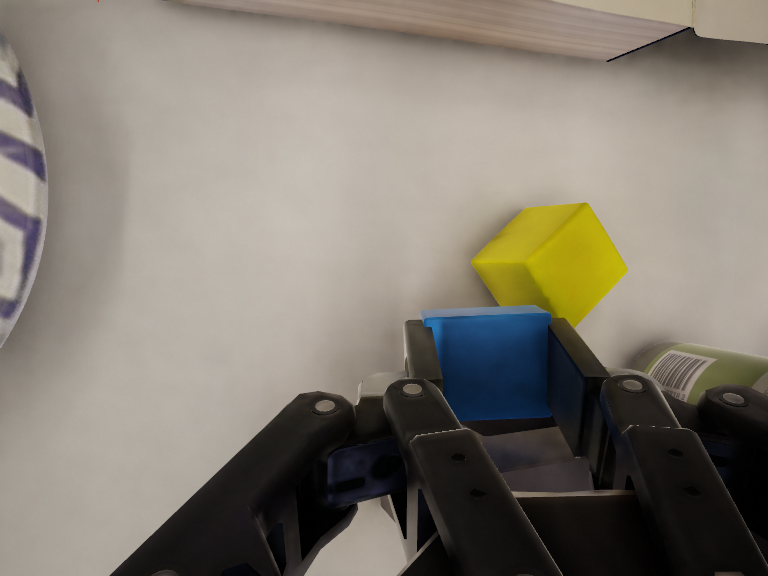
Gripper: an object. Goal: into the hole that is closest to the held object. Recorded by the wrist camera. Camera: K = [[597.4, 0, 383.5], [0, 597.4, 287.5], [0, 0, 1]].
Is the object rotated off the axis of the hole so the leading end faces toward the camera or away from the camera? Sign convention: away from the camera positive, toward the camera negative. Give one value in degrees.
4
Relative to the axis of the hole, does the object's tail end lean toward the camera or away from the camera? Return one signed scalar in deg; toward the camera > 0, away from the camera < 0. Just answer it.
4
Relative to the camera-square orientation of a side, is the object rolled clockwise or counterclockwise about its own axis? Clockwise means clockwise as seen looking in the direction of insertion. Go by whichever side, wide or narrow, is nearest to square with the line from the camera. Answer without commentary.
counterclockwise
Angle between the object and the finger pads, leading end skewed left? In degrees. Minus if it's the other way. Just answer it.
-2
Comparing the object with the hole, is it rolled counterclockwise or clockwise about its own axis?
clockwise
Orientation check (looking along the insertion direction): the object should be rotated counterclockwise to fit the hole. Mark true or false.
True
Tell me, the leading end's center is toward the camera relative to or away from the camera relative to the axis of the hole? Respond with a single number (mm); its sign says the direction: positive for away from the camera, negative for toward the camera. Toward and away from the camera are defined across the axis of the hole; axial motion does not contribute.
-24.8
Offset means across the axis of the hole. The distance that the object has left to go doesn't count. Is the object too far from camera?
No
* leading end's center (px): (484, 411)
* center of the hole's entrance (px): (521, 421)
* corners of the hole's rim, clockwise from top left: (455, 420), (553, 407), (589, 421), (484, 436)
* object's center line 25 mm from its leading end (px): (482, 326)
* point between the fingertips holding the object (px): (482, 347)
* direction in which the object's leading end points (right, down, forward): [0.04, 0.99, 0.12]
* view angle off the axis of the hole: 74°
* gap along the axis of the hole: 9.4 mm
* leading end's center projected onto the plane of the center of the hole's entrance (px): (485, 443)
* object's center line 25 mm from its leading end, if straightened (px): (483, 325)
